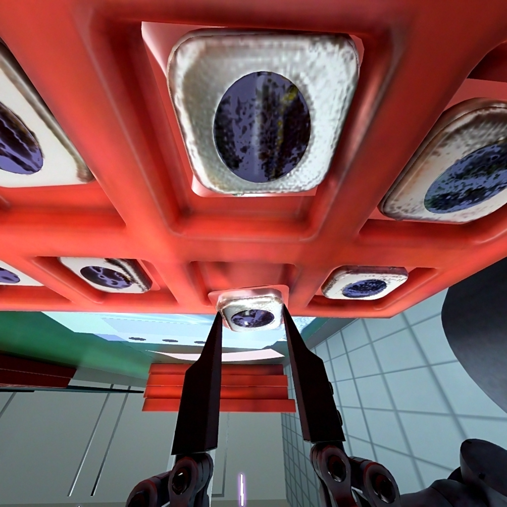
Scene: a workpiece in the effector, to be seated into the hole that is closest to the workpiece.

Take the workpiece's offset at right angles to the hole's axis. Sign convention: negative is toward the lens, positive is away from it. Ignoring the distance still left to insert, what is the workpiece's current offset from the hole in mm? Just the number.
9
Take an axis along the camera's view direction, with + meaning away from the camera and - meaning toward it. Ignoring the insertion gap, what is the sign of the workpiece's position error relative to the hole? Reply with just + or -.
+
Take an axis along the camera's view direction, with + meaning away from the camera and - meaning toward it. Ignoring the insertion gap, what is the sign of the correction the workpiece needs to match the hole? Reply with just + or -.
-
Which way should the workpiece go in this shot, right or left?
It should go left.
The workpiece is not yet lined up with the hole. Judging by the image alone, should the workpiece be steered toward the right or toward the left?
Toward the left
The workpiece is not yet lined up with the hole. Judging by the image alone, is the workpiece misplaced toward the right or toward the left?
Toward the right
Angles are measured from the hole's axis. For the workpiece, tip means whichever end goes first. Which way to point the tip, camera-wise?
Toward the camera.
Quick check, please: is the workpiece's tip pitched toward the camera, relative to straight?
No
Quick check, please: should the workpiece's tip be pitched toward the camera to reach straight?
Yes
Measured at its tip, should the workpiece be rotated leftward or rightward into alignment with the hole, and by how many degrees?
Rightward, 3°
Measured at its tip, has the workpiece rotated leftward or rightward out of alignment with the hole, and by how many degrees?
Leftward, 3°
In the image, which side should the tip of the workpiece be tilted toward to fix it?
Right
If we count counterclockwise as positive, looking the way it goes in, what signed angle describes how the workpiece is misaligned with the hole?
9°
